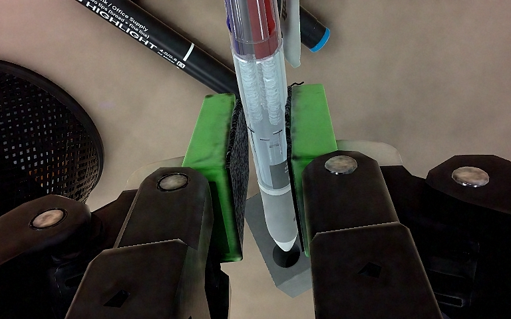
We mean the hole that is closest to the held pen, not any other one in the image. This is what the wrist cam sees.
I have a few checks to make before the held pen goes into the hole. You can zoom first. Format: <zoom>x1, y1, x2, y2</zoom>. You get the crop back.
<zoom>220, 180, 340, 300</zoom>
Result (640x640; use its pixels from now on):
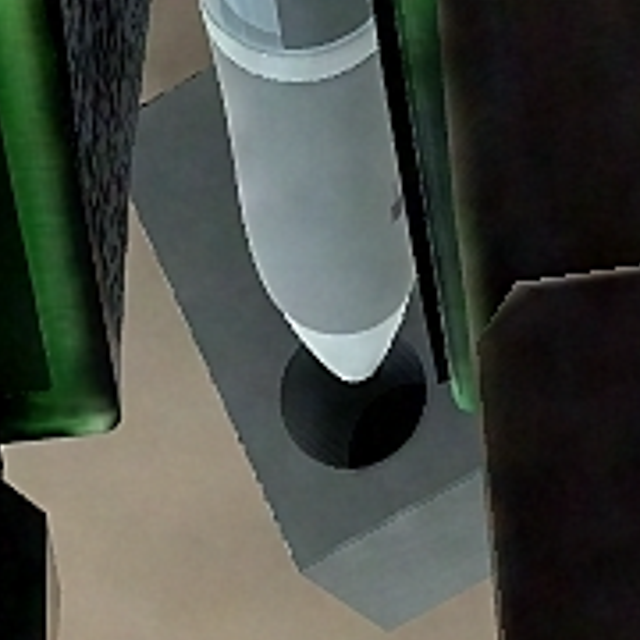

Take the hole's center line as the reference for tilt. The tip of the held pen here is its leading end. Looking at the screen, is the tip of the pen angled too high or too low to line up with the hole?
Too low

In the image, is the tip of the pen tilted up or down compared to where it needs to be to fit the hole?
down

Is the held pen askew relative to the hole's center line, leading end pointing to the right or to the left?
left

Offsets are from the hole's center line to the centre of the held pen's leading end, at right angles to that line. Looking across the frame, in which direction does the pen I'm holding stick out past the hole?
To the right.

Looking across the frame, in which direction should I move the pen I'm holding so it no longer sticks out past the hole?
To the left.

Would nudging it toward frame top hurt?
No

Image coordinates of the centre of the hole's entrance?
[352, 392]

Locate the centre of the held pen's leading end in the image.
[354, 360]

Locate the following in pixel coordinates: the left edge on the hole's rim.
[279, 399]

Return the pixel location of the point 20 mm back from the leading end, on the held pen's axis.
[336, 236]

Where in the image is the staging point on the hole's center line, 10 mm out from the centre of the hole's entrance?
[312, 356]

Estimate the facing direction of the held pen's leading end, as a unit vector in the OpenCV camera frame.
[0.11, 0.54, 0.84]

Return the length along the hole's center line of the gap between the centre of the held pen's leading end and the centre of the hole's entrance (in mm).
14

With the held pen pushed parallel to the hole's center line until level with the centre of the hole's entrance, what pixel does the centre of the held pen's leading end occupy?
[406, 409]

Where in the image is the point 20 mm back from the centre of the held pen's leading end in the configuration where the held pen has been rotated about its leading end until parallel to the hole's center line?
[265, 275]
